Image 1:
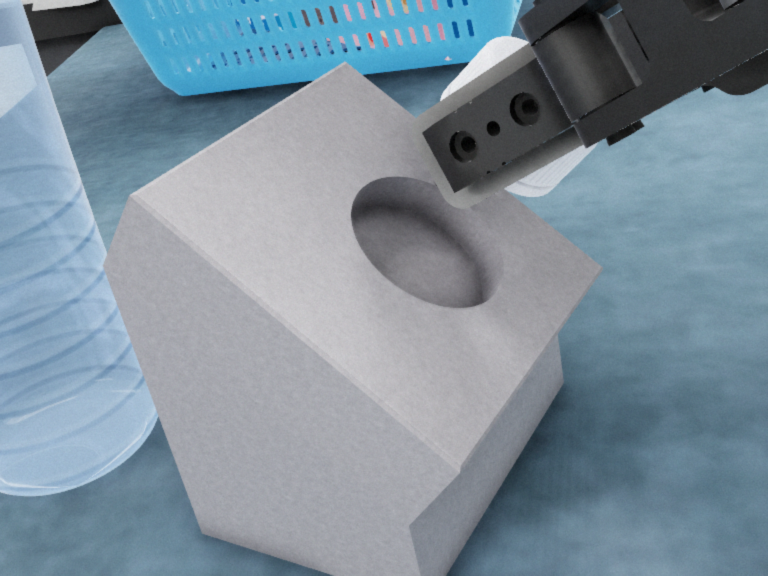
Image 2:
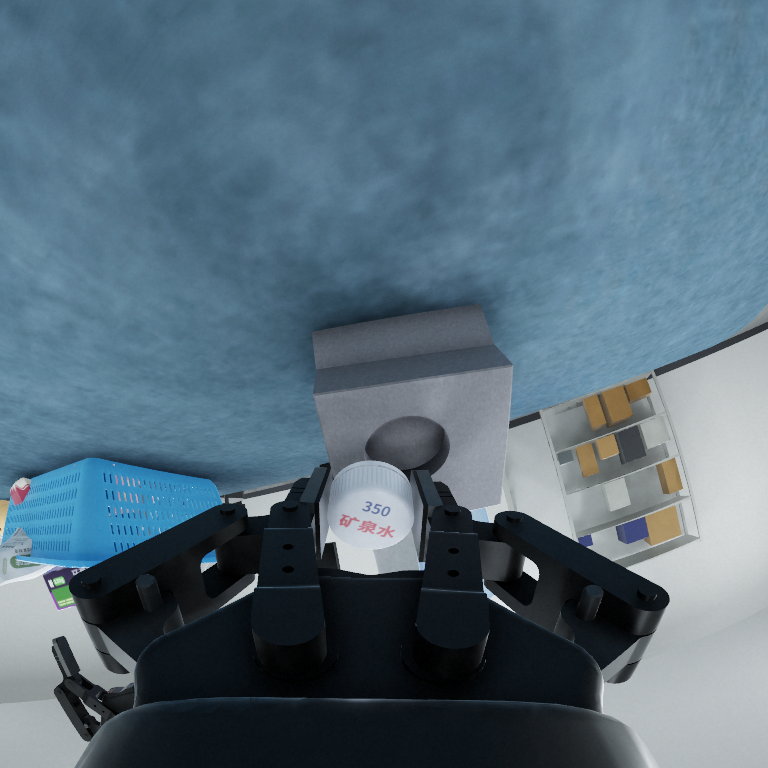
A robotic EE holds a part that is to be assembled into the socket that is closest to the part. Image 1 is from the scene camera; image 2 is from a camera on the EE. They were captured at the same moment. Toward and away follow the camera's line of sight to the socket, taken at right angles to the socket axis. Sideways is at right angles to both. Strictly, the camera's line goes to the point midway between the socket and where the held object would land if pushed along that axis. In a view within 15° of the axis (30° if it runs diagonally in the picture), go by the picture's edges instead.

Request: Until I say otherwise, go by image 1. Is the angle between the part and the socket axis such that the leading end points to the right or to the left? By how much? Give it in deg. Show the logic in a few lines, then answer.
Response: Leading end at x=498, y=139
10 mm back along its center line: x=526, y=110
If it were straight, that would be at x=520, y=107
The difference has a component of 6.2 px to the right
At about 4.54 px/mm, that's 6.2 / 4.54 = 1.4 mm
Its tail end leans asin(1.4 / 10) = 8° that way, so its leading end points to the left
So: Left, 8°
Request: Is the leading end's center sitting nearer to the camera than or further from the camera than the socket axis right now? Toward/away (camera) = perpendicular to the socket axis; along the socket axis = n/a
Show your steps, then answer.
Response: Image 1: leading end at x=498, y=139, socket at x=429, y=239
Image 2: leading end at x=371, y=493, socket at x=407, y=452
Let g be the gap along the axis, d the offset away from image 1's camera, and s the offset to the right in image 1
s ≈ -0.1 mm
In image 1 it looks 27.5 mm out along the axis: 0.78 g + 0.63 d = 27.5
In image 2 it looks -18.5 mm across the axis (right is positive): -1.0 d = -18.5
Solving: g = 20.3 mm, d = 18.5 mm
So: Further
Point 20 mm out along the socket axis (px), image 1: x=471, y=179
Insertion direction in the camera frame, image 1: [-0.42, 0.61, 0.67]
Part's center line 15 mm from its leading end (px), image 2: x=370, y=518
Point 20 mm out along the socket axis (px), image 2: x=415, y=482
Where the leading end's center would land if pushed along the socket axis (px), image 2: x=367, y=462
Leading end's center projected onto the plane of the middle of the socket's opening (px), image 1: x=456, y=199
